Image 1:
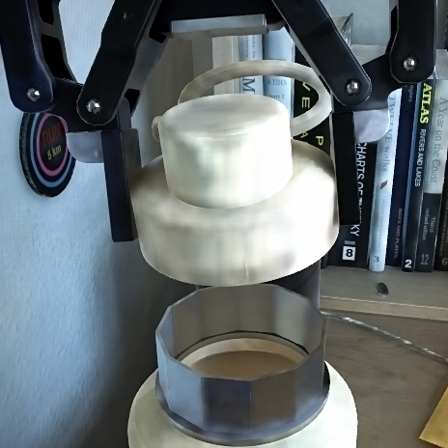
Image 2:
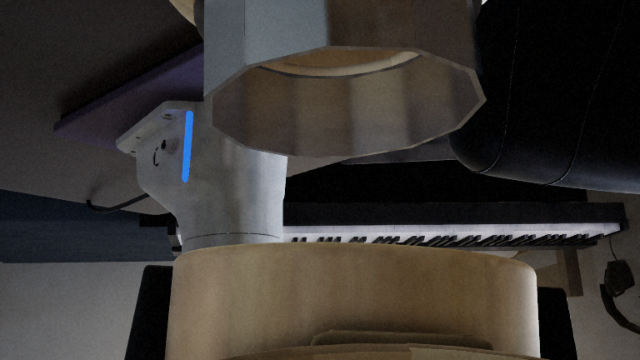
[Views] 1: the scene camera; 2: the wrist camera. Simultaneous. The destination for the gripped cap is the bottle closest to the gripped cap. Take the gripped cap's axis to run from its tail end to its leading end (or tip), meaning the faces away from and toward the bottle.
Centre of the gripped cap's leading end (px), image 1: (240,232)
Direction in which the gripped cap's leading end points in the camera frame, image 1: [0.06, 0.88, 0.47]
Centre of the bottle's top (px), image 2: (343,113)
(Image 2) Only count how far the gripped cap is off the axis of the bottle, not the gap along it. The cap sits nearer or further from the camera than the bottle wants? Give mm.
Nearer, 5.8 mm.
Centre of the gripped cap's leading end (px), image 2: (351,268)
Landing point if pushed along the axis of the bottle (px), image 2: (342,103)
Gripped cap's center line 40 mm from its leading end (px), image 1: (228,127)
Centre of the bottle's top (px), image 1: (243,325)
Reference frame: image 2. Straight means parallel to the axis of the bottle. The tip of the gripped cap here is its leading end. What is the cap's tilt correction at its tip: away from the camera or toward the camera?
The tip needs 1.6° away from the camera.
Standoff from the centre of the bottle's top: 36.1 mm
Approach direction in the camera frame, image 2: [-0.04, -0.96, 0.28]
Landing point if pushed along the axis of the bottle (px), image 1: (242,317)
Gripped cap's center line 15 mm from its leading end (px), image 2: (350,344)
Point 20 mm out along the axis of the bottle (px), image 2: (348,198)
